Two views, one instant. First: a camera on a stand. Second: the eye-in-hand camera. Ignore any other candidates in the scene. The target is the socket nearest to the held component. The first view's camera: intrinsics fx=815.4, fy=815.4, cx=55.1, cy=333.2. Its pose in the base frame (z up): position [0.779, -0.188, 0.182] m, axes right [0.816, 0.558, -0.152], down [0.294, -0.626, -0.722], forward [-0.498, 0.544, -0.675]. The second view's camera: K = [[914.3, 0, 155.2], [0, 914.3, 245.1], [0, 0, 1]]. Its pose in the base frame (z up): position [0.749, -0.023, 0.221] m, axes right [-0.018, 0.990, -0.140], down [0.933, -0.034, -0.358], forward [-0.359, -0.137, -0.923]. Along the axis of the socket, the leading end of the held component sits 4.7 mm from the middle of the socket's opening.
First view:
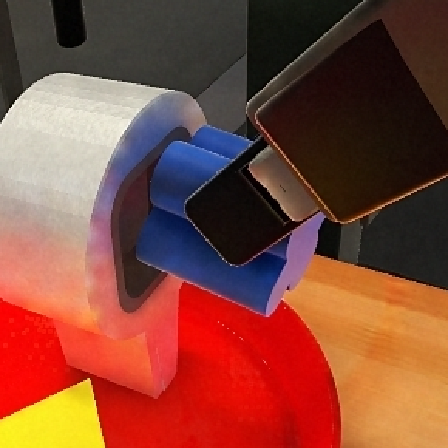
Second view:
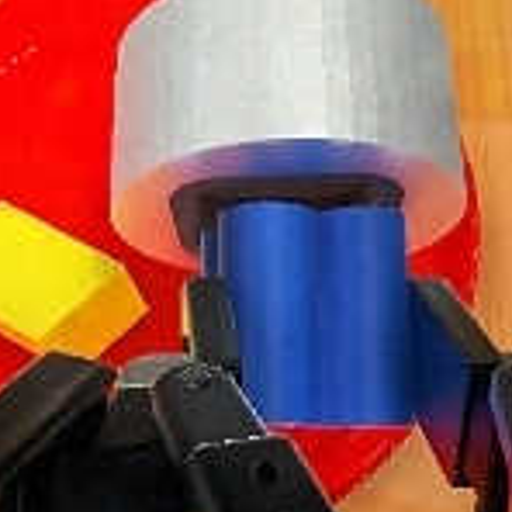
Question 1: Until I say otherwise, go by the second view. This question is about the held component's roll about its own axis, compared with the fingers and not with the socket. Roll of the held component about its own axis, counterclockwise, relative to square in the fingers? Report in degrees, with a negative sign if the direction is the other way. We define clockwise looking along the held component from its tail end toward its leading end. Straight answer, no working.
-8
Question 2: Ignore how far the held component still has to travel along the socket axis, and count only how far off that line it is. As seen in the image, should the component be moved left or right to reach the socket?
Left
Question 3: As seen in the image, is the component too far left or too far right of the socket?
Too far right
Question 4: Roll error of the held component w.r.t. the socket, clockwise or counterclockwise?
Clockwise
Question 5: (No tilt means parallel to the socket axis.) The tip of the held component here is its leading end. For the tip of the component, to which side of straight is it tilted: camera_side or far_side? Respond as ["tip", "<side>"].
["tip", "camera_side"]
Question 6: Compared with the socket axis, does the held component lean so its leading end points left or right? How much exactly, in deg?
Right, 1°
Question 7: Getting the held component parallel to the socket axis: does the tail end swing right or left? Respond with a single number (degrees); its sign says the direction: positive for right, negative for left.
1
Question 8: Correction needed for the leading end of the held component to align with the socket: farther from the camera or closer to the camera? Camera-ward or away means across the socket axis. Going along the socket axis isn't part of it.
Farther
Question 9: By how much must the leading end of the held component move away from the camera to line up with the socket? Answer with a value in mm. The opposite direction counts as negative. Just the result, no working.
9.1
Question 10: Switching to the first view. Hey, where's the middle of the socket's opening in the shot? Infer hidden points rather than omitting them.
[156, 221]
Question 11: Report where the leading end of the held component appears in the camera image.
[173, 193]
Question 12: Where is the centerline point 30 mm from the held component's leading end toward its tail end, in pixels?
[272, 232]
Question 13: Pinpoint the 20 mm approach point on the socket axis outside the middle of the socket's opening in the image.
[219, 237]
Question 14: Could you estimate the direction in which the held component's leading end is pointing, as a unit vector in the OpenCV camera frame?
[-0.82, -0.42, 0.39]
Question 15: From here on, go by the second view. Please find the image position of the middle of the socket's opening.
[284, 222]
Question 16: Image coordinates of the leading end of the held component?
[298, 226]
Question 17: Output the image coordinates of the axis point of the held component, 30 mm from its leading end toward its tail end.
[301, 378]
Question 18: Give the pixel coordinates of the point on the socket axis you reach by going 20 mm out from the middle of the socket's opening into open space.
[287, 313]
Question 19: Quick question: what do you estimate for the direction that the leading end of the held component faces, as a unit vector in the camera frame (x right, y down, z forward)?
[0.01, -0.98, 0.20]
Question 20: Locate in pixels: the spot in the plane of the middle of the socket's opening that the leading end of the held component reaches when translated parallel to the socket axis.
[297, 204]
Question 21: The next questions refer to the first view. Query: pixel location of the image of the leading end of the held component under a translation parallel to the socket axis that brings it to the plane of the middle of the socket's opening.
[158, 189]
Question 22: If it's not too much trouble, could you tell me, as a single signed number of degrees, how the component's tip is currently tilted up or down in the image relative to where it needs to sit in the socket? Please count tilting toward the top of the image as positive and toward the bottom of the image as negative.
+8°
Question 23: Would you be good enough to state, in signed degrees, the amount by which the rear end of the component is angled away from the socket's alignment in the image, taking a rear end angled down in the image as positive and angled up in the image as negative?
+8°
